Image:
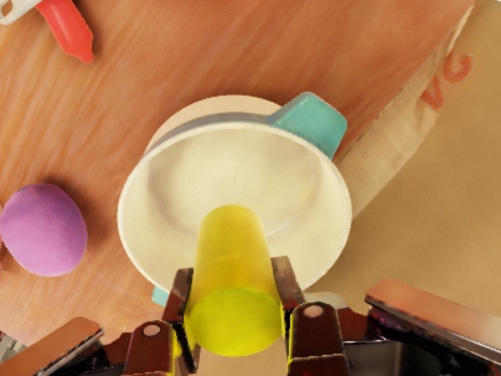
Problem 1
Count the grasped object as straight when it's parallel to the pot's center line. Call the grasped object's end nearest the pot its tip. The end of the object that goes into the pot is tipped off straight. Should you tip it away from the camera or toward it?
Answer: toward
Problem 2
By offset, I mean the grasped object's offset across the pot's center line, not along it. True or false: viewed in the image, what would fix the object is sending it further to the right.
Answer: True
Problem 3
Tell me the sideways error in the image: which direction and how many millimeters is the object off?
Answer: Left, 2.0 mm
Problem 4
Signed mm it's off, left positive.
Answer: 2.0 mm
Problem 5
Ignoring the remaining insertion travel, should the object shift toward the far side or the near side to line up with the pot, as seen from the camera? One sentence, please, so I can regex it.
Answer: It should shift toward the far side.
